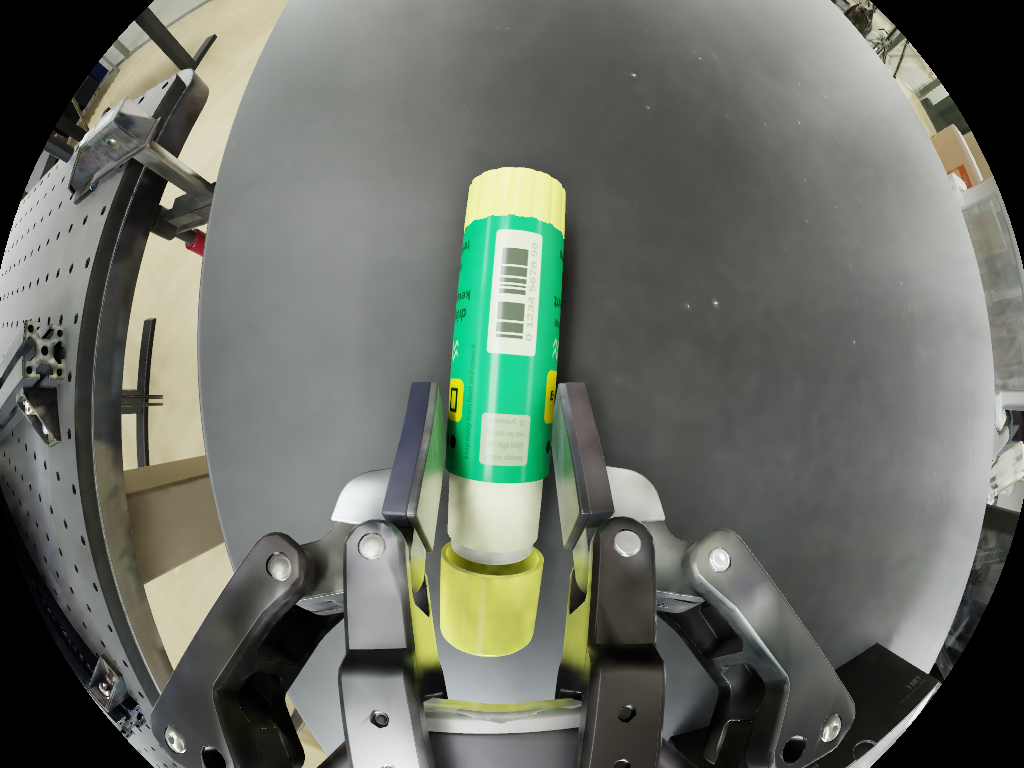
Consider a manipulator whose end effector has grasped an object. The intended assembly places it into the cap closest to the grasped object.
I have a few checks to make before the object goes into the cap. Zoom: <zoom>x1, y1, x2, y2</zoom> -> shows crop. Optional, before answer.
<zoom>290, 150, 780, 640</zoom>
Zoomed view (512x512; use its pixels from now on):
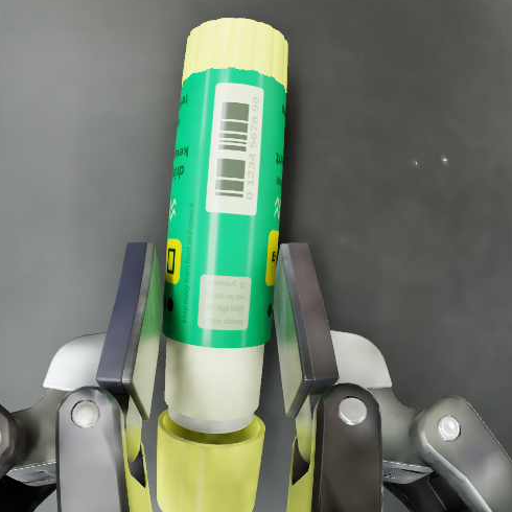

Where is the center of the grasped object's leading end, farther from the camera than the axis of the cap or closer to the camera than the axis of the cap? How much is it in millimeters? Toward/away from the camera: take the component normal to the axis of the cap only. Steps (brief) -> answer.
Leading end at (210, 414), cap at (211, 422)
Gap along the axis ≈ 1.3 mm
Pushed straight in, it lands at (210, 418)
Its miss has a component of 3.5 px farther from the camera
Scale that way ≈ 1.39 px/mm
Offset = 3.5 / 1.39 = 2.5 mm
=> farther, 2.5 mm

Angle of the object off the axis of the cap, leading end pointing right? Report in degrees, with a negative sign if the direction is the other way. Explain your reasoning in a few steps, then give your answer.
Leading end at (210, 414)
50 mm back along its center line: (222, 243)
If it were straight, that would be at (224, 243)
The difference has a component of 2.2 px left
At about 3.66 px/mm, that's 2.2 / 3.66 = 0.6 mm
Its back end leans asin(0.6 / 50) = 1° that way, so its leading end points right
=> 1

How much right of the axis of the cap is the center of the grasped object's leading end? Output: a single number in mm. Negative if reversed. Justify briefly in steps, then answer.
Leading end at (210, 414), cap at (211, 422)
Gap along the axis ≈ 1.3 mm
Pushed straight in, it lands at (210, 418)
Its miss has a component of 1.3 px left
Scale that way ≈ 3.47 px/mm
Offset = 1.3 / 3.47 = 0.4 mm
=> -0.4

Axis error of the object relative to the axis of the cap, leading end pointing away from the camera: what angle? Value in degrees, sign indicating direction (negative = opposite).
2

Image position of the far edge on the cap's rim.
(212, 404)
